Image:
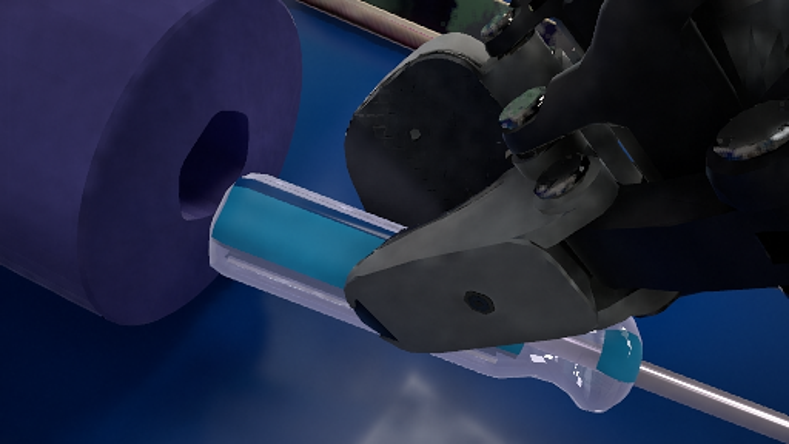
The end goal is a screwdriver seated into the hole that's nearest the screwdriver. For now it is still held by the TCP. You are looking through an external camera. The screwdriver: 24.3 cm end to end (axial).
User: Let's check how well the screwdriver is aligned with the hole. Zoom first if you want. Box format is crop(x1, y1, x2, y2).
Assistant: crop(10, 60, 370, 420)
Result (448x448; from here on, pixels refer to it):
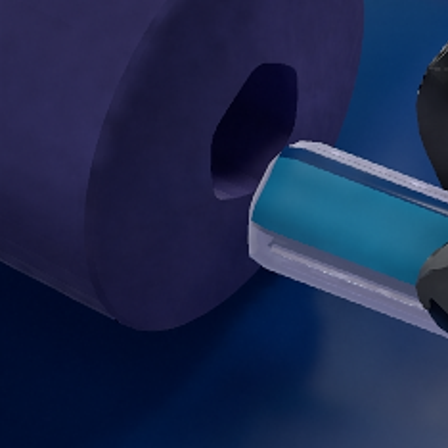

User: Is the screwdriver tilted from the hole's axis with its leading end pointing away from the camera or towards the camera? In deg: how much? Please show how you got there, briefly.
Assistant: Leading end at [266, 194]
20 mm back along its center line: [377, 236]
If it were straight, that would be at [371, 243]
The difference has a component of 4.2 px away from the camera
At about 1.56 px/mm, that's 4.2 / 1.56 = 2.7 mm
Its back end leans asin(2.7 / 20) = 8° that way, so its leading end points towards the camera
=> 8° towards

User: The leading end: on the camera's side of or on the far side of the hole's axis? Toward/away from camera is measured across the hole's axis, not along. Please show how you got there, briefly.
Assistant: Leading end at [266, 194], hole at [257, 131]
Gap along the axis ≈ 3.7 mm
Pushed straight in, it lands at [247, 185]
Its miss has a component of 14.6 px away from the camera
Scale that way ≈ 2.72 px/mm
Offset = 14.6 / 2.72 = 5.4 mm
=> far side

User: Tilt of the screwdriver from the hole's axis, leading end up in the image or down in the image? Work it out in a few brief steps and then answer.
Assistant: Leading end at [266, 194]
20 mm back along its center line: [377, 236]
If it were straight, that would be at [371, 243]
The difference has a component of 8.6 px up in the image
At about 6.08 px/mm, that's 8.6 / 6.08 = 1.4 mm
Its back end leans asin(1.4 / 20) = 4° that way, so its leading end points down in the image
=> down

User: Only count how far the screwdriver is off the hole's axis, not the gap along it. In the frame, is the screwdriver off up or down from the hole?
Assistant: down
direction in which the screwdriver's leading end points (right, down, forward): [-0.94, -0.35, 0.01]
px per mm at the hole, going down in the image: 6.2
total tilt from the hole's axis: 9°
